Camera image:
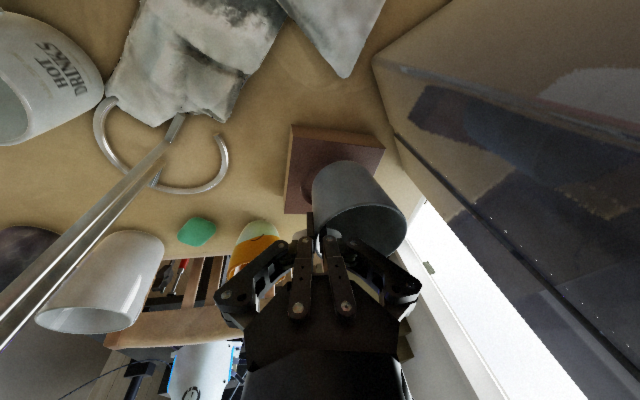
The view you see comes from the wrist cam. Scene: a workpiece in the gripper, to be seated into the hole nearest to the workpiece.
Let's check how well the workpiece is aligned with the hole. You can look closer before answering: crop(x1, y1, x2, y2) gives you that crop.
crop(260, 80, 450, 270)
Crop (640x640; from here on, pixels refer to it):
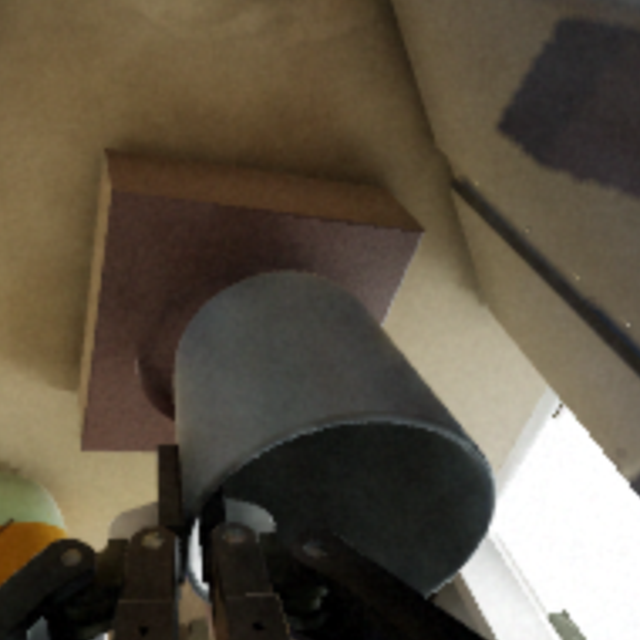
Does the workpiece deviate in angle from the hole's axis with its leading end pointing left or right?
right
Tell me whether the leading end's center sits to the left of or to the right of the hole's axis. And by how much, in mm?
right, 13.2 mm
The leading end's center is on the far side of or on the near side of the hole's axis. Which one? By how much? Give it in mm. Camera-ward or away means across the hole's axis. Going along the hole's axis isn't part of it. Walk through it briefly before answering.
Leading end at [275, 362], hole at [237, 357]
Gap along the axis ≈ 21.5 mm
Pushed straight in, it lands at [262, 331]
Its miss has a component of 15.7 px to the near side
Scale that way ≈ 1.89 px/mm
Offset = 15.7 / 1.89 = 8.3 mm
So: near side, 8.3 mm
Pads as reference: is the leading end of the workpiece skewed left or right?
left
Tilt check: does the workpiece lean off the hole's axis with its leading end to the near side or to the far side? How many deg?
far side, 5 degrees
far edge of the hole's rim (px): [264, 423]
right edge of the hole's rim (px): [334, 319]
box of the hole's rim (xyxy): [136, 267, 336, 431]
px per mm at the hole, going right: 2.4
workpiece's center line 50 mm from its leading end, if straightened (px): [313, 454]
